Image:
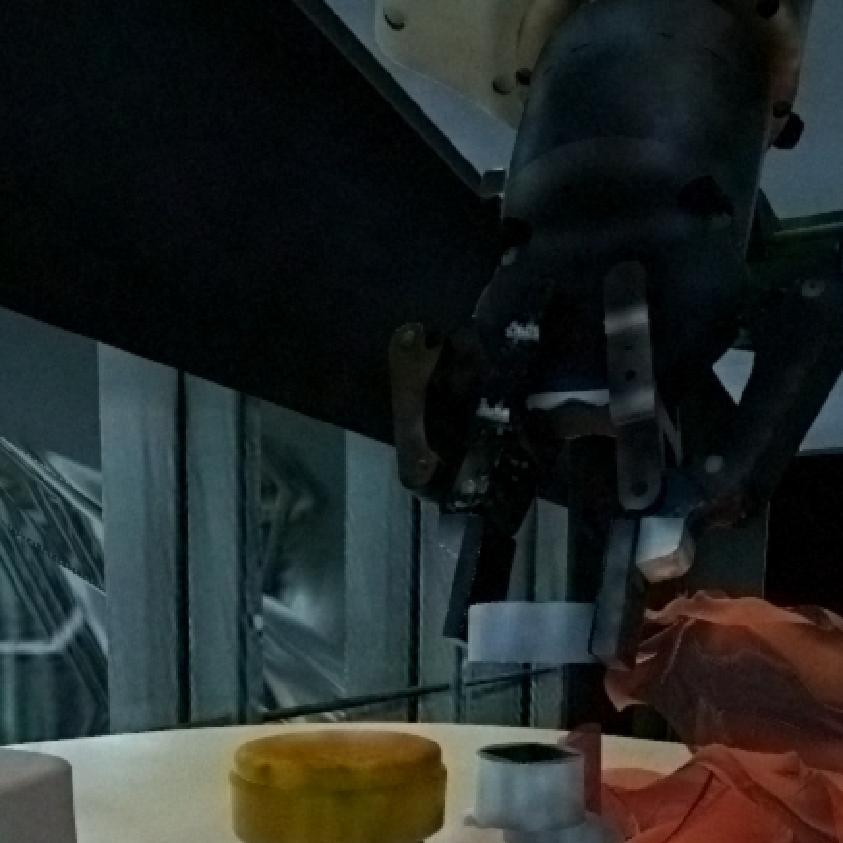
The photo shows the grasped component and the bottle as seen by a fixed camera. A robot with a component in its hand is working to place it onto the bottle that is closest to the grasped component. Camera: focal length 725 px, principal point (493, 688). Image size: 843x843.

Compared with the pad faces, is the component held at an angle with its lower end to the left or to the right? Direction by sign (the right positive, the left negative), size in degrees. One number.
6

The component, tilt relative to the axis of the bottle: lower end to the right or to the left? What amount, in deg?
0°

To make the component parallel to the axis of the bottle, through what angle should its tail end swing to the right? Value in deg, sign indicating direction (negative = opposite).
0

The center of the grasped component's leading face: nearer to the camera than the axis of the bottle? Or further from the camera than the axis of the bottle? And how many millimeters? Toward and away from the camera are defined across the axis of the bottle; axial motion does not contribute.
Unclear from this view: somewhere between 2 mm nearer and 10 mm further. A closer look or another angle would help.

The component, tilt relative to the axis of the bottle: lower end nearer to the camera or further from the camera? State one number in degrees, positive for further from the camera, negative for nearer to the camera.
-4
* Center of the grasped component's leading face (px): (537, 662)
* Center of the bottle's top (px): (529, 753)
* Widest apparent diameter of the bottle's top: 108 px
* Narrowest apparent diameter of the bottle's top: 22 px
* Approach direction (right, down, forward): [-0.01, 0.99, 0.11]
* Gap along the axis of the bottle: 26 mm
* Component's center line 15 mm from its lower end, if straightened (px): (538, 609)
